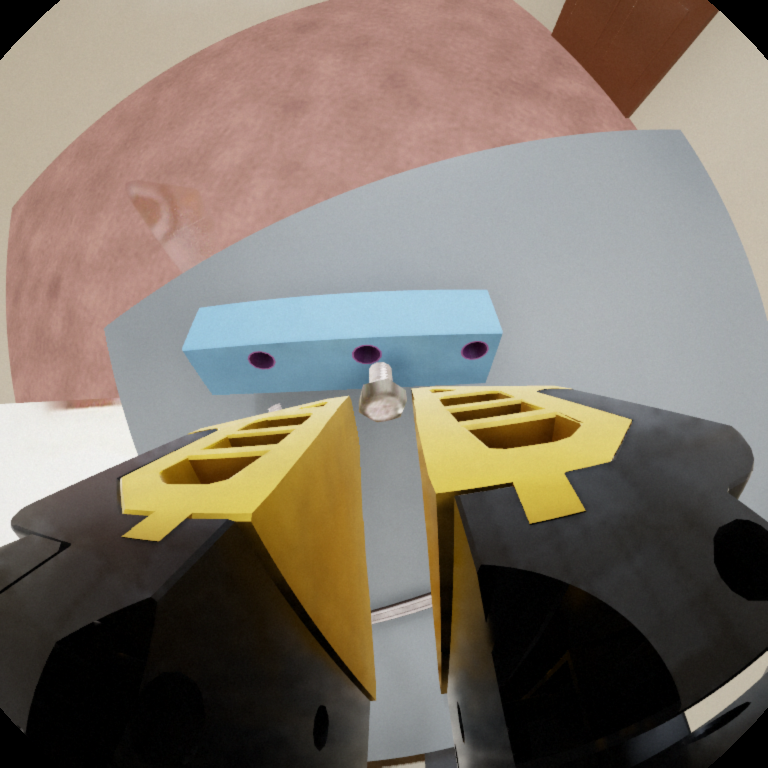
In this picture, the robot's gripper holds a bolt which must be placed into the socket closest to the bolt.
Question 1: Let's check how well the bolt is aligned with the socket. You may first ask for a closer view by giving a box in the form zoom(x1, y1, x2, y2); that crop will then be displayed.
zoom(320, 330, 450, 460)
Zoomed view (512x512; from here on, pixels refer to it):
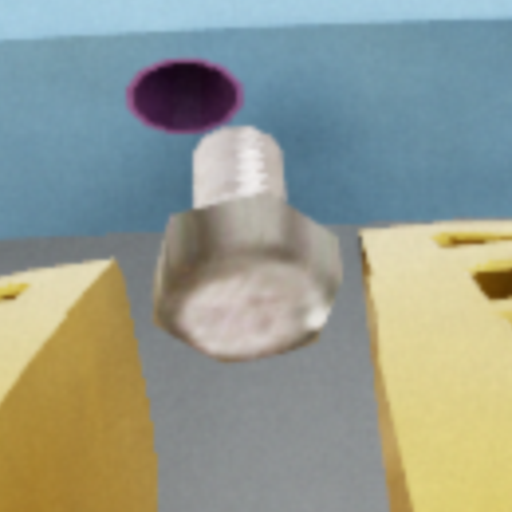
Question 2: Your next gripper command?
Tilt the bolt's back end 10 deg to the far side, pivoting on its leading end. Shift the bolt 3.3 mm left and 3.5 mm to the near side. Then guide it straight in.
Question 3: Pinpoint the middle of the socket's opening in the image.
[184, 97]
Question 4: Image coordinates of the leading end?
[237, 161]
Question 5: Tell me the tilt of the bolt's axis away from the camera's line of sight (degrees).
42 deg
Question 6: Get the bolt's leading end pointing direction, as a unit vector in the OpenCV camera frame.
[-0.05, -0.69, 0.72]
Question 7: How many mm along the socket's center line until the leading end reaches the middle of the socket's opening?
2.7 mm
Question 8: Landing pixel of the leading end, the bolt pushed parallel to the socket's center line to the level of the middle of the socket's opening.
[236, 129]
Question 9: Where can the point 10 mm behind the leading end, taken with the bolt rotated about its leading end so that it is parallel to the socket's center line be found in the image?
[242, 290]
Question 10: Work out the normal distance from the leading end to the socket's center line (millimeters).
4.8 mm
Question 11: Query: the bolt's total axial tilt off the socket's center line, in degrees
10 deg
